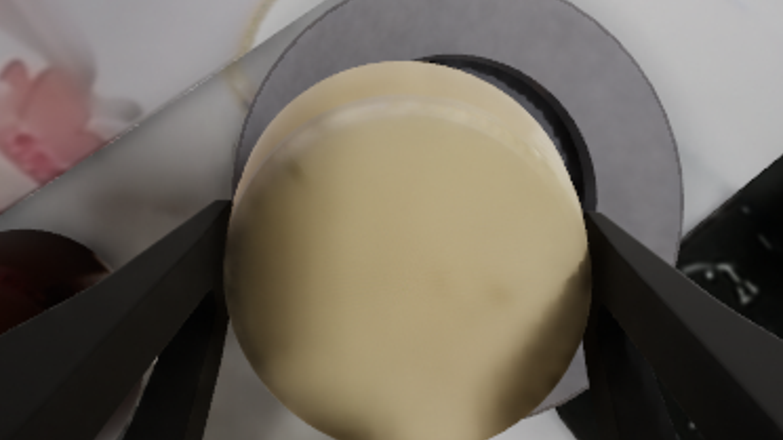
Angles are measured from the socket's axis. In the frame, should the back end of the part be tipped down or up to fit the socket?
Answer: up
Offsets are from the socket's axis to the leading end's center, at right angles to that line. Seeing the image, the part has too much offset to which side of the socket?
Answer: The left
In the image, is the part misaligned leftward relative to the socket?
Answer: Yes
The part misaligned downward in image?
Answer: Yes
